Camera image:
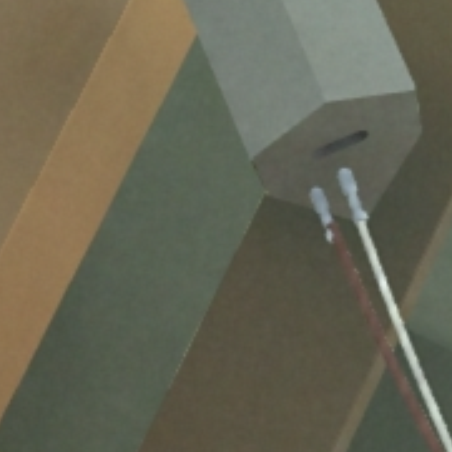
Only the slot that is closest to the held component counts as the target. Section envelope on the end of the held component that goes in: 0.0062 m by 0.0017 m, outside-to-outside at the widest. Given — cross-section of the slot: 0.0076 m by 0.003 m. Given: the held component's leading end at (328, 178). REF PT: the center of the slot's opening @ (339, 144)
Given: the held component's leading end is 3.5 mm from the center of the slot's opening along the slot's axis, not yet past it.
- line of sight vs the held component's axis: 61°
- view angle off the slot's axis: 66°
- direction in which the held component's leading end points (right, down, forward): [-0.37, -0.88, 0.29]
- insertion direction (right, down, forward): [-0.39, -0.90, 0.20]
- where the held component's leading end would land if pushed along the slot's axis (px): (317, 154)
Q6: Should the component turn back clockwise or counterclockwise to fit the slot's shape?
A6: clockwise
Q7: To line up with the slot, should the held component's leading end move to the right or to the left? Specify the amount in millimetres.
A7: 3.0 mm right
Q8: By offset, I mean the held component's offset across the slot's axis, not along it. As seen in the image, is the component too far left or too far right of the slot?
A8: Too far left
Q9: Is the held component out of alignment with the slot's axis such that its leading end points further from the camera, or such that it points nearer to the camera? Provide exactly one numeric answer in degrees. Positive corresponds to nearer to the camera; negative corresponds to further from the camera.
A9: -6
